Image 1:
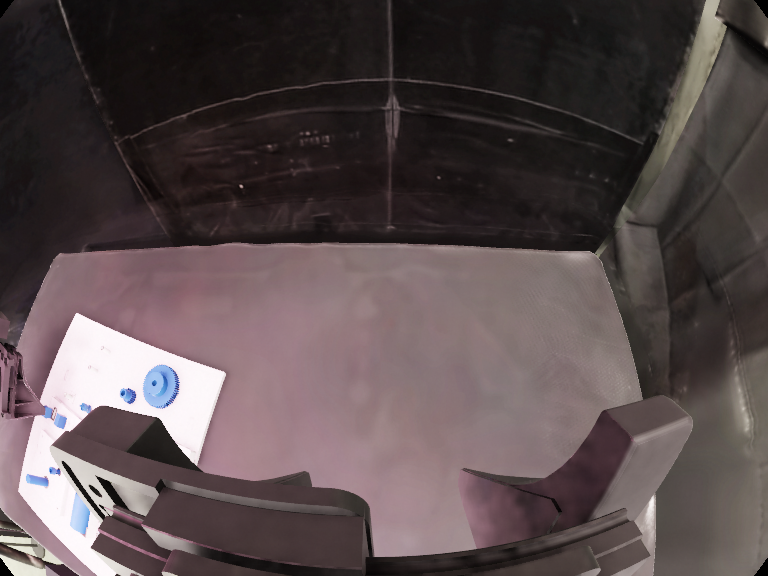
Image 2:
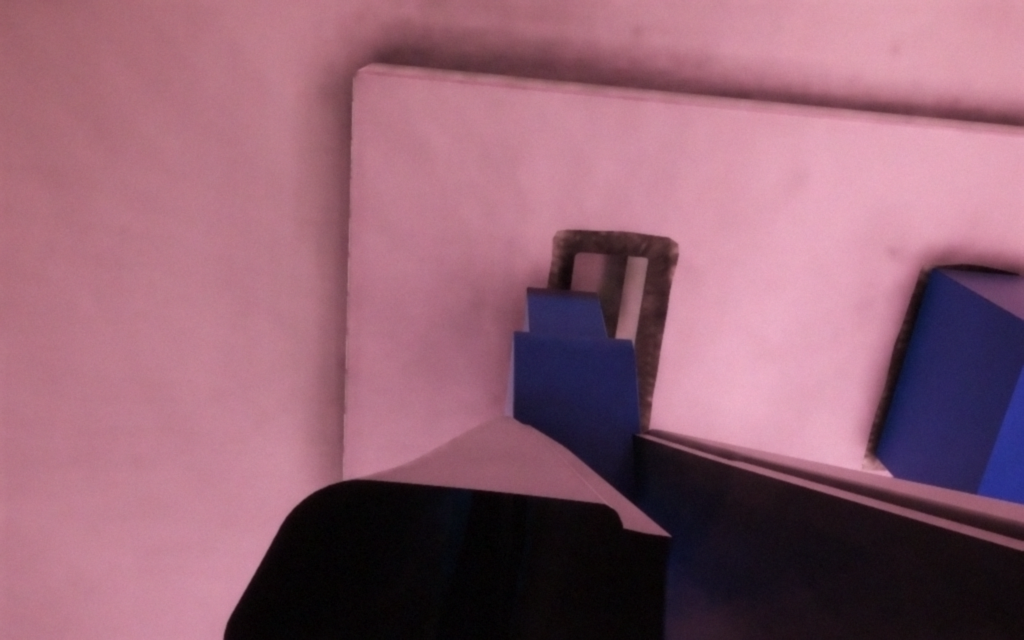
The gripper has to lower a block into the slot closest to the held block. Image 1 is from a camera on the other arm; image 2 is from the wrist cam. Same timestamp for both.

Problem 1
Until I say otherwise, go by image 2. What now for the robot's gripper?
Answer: Tilt the block's back end 4° to the right and 7° toward the viewer, pivoting on its leading end. Move the block 5.3 mm to the right. Then guide it straight in.
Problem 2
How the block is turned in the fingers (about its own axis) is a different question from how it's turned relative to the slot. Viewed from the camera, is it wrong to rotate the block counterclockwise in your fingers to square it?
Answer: Yes
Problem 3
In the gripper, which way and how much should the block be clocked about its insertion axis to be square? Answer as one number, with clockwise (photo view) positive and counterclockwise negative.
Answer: 2°
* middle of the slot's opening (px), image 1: (54, 413)
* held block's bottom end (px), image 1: (51, 413)
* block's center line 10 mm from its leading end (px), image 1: (46, 412)
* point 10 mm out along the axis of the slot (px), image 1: (49, 412)
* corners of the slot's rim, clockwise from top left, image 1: (54, 408), (56, 409), (53, 419), (51, 418)
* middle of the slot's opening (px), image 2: (599, 348)
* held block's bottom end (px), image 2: (550, 375)
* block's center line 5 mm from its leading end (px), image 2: (553, 405)
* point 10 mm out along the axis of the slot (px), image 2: (615, 393)
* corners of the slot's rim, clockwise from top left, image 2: (574, 250), (651, 257), (621, 436), (551, 431)
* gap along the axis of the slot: 3.3 mm
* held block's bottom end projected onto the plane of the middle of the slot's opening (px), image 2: (547, 360)
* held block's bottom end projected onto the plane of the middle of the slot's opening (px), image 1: (52, 413)
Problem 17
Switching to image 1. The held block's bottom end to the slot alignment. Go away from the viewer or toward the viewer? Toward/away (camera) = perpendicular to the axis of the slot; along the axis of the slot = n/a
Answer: toward
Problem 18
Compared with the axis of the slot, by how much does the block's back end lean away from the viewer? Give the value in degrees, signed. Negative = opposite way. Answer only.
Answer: 3
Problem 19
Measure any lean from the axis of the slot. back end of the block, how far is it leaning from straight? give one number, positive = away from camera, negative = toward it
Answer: +3°
